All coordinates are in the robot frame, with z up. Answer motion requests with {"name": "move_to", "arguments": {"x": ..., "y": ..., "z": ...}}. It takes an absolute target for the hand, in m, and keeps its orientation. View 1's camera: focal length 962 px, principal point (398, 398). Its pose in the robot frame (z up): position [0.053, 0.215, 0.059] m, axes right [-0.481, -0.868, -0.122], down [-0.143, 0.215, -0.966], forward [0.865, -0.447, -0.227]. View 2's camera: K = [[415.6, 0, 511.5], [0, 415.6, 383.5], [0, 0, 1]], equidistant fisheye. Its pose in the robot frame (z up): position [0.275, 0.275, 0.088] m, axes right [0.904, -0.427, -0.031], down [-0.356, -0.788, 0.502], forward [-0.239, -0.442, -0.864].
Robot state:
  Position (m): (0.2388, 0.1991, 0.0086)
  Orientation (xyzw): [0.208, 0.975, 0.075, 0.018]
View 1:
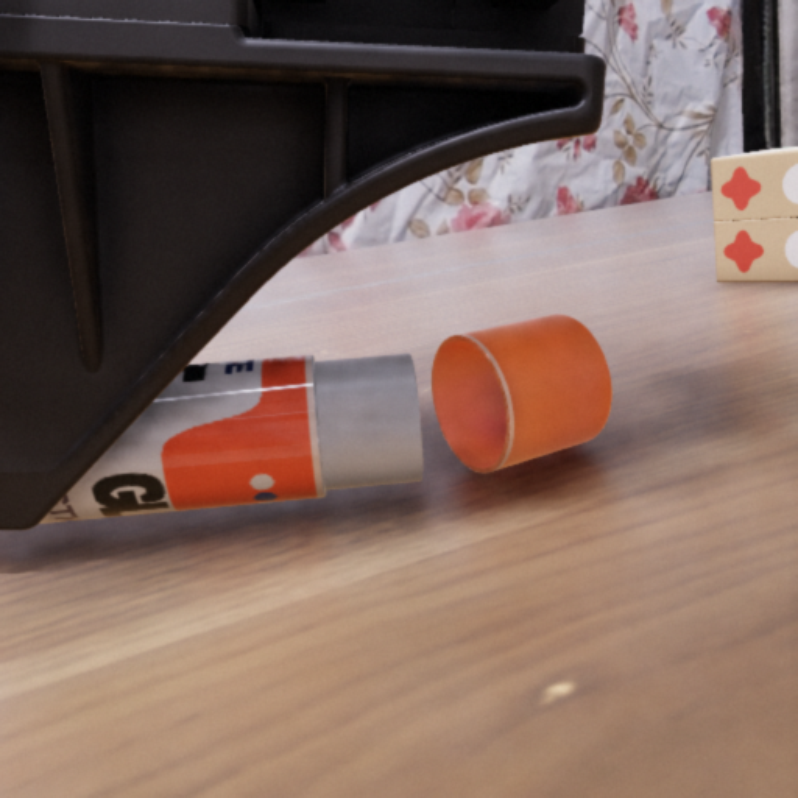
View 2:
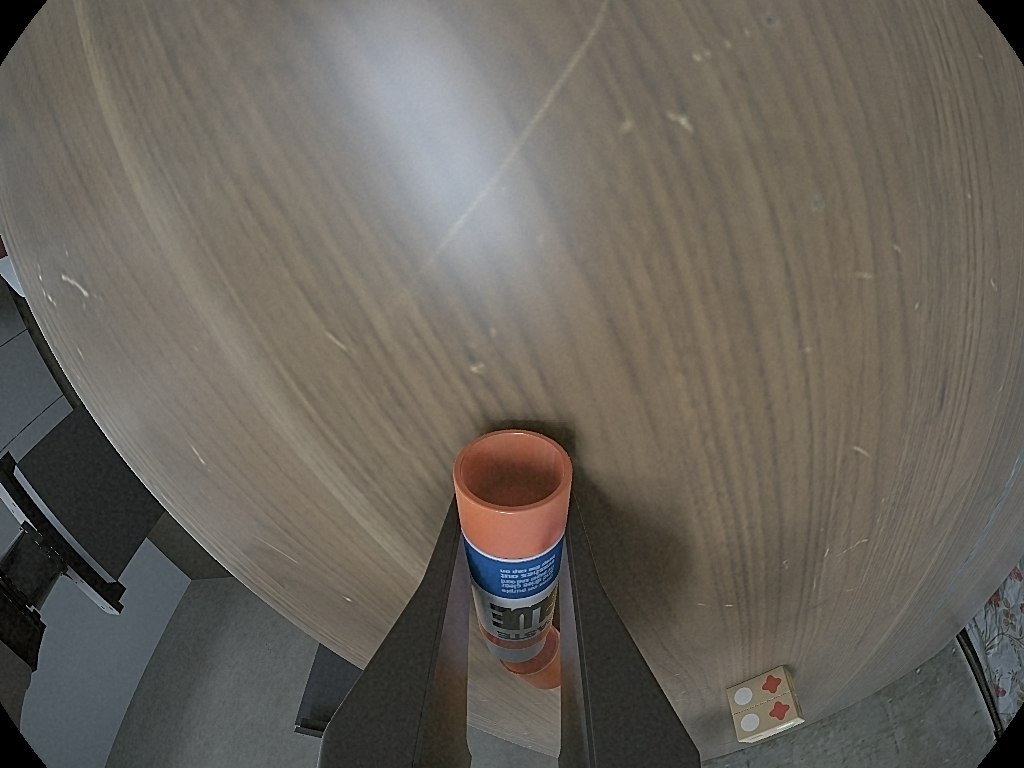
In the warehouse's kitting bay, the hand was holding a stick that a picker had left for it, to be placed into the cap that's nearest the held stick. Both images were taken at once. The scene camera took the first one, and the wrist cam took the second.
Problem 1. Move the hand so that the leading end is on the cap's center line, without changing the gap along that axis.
{"name": "move_to", "arguments": {"x": 0.2389, "y": 0.1991, "z": 0.0083}}
